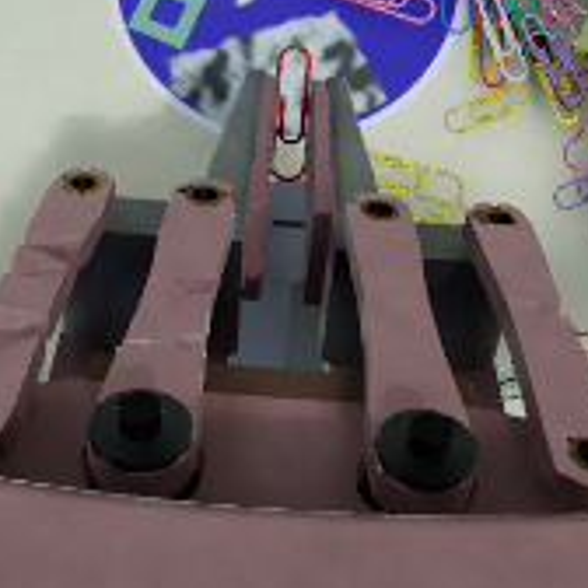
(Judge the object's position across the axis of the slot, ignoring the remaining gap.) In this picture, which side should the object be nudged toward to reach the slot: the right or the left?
It should be nudged toward the right.

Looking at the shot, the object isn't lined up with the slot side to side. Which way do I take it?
Right
